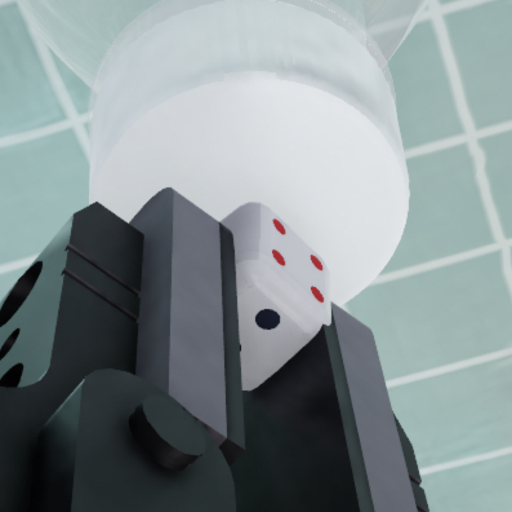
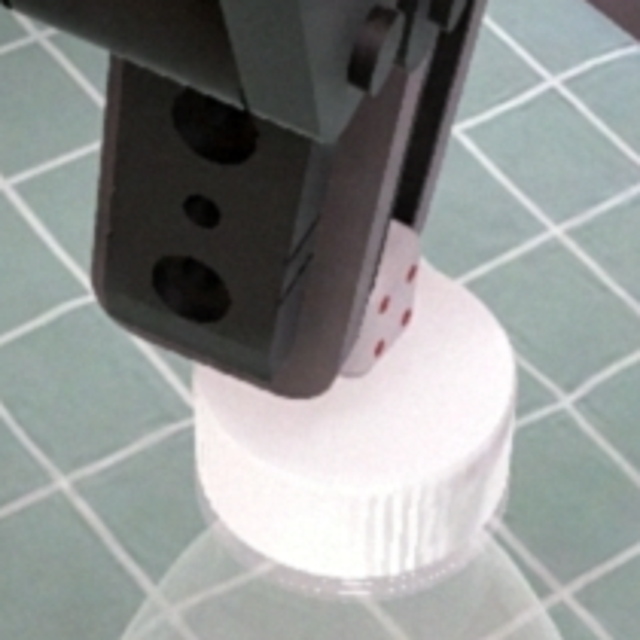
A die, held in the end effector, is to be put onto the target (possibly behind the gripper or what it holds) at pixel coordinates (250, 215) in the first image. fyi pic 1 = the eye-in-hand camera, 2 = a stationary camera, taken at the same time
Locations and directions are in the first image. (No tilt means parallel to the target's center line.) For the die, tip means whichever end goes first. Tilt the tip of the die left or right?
Left
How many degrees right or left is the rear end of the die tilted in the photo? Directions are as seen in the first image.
4° left.
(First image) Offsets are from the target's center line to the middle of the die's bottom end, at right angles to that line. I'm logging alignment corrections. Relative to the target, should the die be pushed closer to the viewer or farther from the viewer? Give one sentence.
It should be pushed closer to the viewer.
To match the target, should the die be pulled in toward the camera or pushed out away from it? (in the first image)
Pulled in
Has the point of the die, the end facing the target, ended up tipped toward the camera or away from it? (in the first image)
Away from it
